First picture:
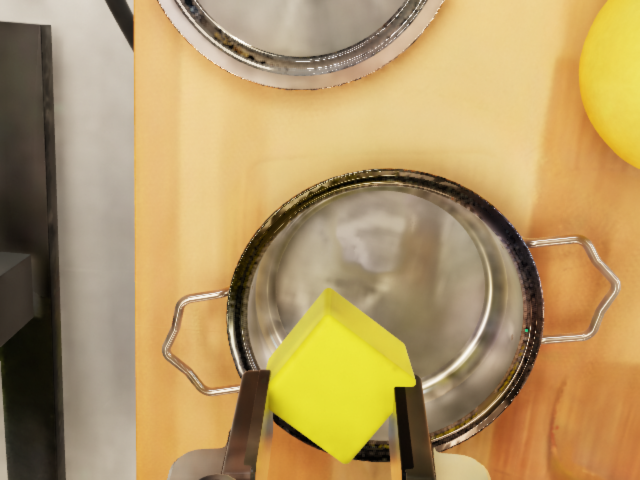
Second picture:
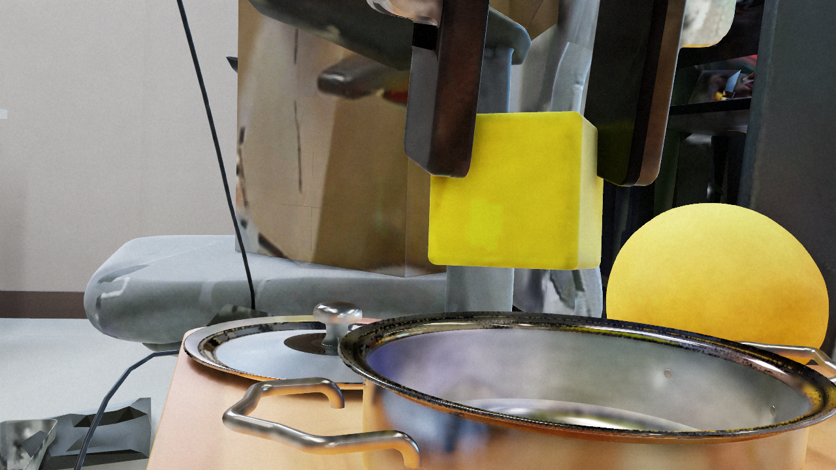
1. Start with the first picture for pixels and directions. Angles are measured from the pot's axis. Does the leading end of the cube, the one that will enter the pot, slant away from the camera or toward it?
away
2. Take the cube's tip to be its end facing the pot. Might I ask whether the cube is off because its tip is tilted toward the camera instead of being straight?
No
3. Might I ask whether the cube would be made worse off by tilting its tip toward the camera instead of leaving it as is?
No
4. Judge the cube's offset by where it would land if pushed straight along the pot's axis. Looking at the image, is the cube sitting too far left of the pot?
Yes
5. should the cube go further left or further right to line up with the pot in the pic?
further right
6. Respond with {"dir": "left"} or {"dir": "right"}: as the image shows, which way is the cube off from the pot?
{"dir": "left"}
